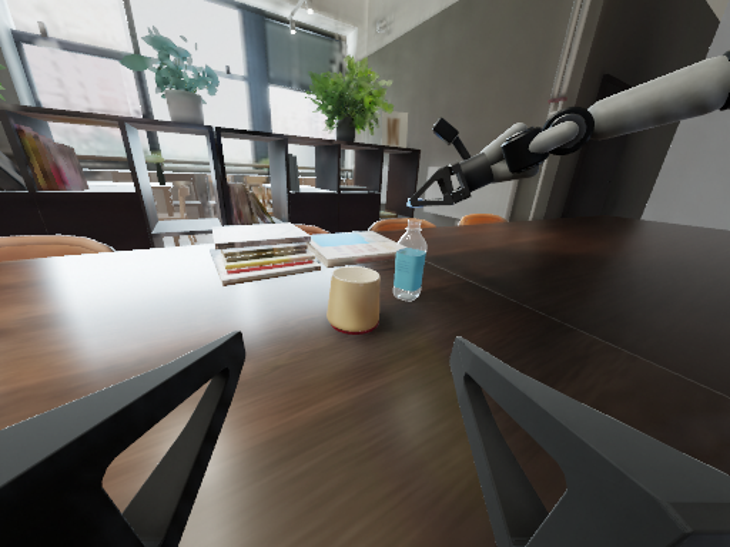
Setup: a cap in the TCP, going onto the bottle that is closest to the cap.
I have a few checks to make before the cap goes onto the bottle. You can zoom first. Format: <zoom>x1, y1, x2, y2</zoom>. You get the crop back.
<zoom>340, 140, 490, 290</zoom>
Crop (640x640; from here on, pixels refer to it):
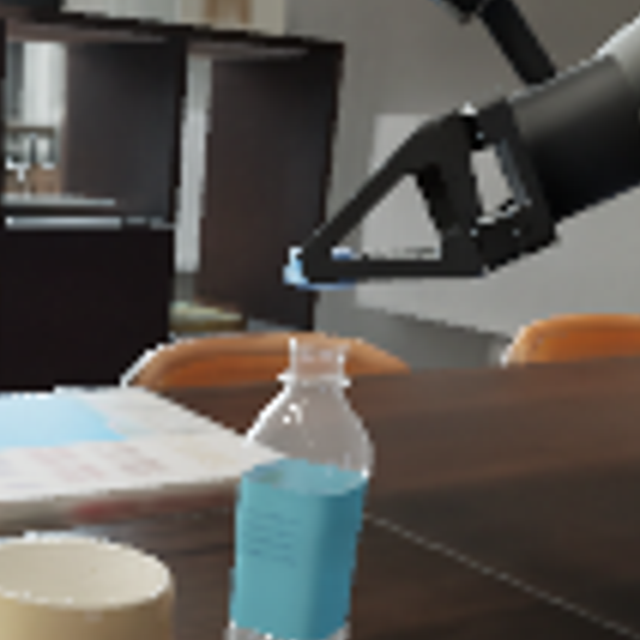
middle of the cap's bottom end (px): (320,284)
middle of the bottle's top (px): (318,344)

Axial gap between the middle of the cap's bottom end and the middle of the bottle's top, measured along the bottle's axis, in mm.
Unclear from this far: roughly 8 to 65 mm. A closer look would help.
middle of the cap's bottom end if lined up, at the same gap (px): (324,285)
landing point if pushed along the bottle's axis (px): (314,342)
